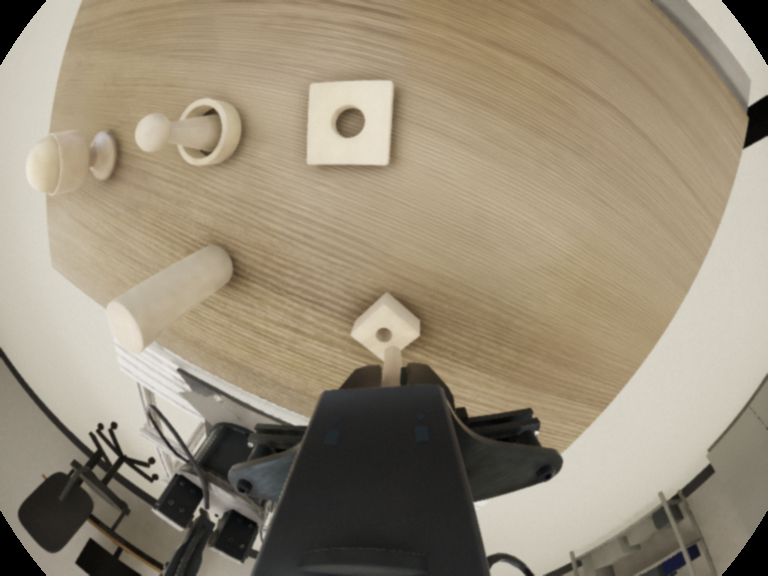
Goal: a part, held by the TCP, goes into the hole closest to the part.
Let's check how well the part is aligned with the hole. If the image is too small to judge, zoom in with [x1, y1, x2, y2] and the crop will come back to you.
[340, 310, 450, 420]
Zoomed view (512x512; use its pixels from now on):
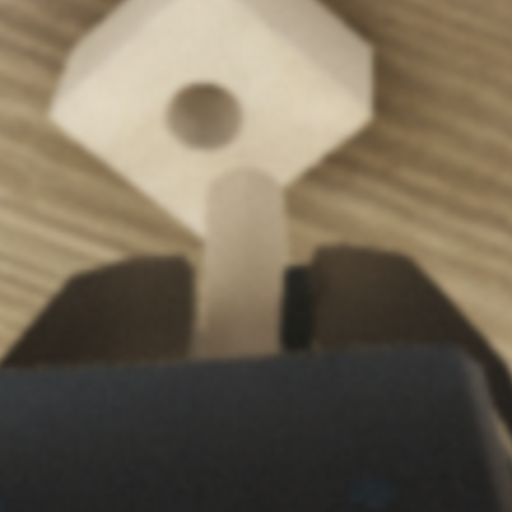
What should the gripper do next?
Swing the part's back end 5 degrees left, pivoting on its leading end. Move the part 6 mm left and 3 mm to the far side. Then slide it straight in.
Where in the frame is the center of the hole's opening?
(204, 118)
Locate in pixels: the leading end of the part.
(244, 195)
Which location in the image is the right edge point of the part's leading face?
(283, 200)
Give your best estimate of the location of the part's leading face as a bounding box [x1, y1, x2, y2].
[205, 163, 284, 227]
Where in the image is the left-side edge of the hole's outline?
(165, 112)
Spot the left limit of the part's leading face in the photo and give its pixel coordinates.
(205, 191)
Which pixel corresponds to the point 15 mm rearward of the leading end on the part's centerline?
(246, 278)
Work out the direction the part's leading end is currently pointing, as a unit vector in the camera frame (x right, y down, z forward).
[0.01, -0.40, 0.92]
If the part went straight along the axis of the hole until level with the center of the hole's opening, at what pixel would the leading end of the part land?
(256, 106)
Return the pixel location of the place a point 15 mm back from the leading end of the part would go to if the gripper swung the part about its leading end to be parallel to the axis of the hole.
(233, 278)
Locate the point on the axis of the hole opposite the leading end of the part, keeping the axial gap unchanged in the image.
(187, 207)
